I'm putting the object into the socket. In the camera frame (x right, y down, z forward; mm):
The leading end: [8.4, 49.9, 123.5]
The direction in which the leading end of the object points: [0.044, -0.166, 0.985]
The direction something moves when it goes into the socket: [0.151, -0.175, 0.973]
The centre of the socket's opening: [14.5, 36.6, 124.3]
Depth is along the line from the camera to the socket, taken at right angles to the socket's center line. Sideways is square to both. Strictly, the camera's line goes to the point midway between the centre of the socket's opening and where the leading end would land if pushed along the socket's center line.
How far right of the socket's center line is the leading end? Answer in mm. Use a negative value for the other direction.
-4.3
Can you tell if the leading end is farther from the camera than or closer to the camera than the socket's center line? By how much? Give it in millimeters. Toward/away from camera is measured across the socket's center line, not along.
farther, 13.4 mm
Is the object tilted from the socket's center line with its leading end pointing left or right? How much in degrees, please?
left, 6°
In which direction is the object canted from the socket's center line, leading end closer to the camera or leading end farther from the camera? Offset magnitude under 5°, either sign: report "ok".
ok
